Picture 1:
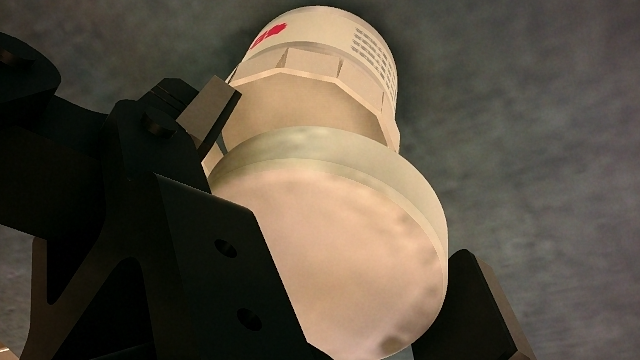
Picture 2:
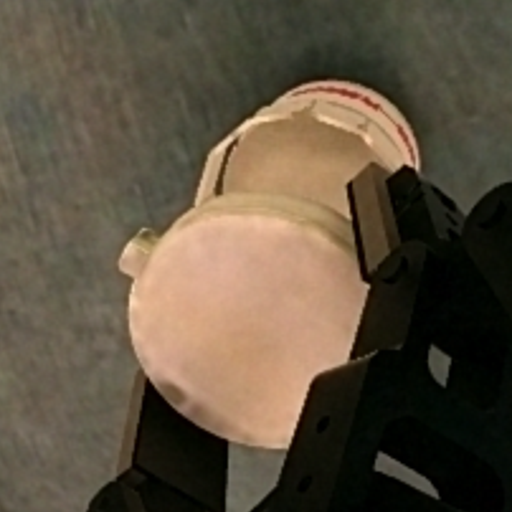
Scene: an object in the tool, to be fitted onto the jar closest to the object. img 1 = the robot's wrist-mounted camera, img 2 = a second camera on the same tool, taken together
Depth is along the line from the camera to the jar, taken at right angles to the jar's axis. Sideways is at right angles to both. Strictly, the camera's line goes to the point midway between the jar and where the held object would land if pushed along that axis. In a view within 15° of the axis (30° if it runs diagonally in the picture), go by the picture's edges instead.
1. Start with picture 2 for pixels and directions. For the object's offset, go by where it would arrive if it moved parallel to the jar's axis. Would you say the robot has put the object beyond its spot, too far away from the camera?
Yes
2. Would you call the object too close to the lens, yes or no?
No
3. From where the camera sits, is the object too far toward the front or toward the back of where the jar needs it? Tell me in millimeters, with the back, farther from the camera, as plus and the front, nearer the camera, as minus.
+9.4 mm
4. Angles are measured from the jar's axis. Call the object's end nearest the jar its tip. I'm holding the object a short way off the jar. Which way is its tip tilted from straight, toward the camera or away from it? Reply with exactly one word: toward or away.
away
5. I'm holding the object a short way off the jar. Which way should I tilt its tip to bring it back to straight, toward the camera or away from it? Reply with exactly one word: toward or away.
toward
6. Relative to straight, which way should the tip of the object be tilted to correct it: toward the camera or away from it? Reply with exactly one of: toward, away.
toward
